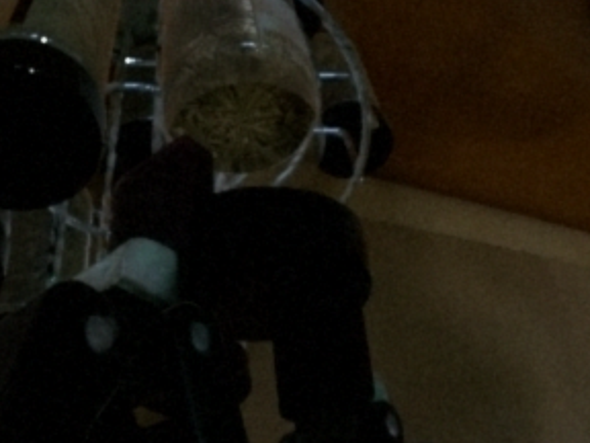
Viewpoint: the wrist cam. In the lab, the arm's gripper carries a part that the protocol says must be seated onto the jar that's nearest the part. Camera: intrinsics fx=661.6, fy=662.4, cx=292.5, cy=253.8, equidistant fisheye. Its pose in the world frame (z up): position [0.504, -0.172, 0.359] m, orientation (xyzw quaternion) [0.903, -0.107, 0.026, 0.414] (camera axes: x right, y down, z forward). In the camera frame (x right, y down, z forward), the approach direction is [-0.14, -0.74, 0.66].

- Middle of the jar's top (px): [241, 120]
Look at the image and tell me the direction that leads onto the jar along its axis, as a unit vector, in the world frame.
[0.00, 0.00, -1.00]
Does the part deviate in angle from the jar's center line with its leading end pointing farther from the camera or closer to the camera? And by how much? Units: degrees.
Closer, 11 degrees
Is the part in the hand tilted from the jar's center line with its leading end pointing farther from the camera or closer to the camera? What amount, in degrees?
Closer, 11 degrees
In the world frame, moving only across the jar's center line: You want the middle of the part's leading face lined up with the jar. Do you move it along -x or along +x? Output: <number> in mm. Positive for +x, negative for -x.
0
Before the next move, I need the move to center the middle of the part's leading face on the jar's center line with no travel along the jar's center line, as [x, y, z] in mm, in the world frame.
[-0.2, -0.1, 0.0]
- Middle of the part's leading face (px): [260, 248]
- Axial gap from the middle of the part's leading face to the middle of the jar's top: 45 mm
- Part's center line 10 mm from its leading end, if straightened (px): [265, 284]
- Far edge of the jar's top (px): [248, 173]
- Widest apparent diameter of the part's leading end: 214 px
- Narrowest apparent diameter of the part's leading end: 111 px
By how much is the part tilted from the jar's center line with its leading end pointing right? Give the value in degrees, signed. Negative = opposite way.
5
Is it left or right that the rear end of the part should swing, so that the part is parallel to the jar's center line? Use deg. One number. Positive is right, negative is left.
5
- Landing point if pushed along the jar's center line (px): [242, 120]
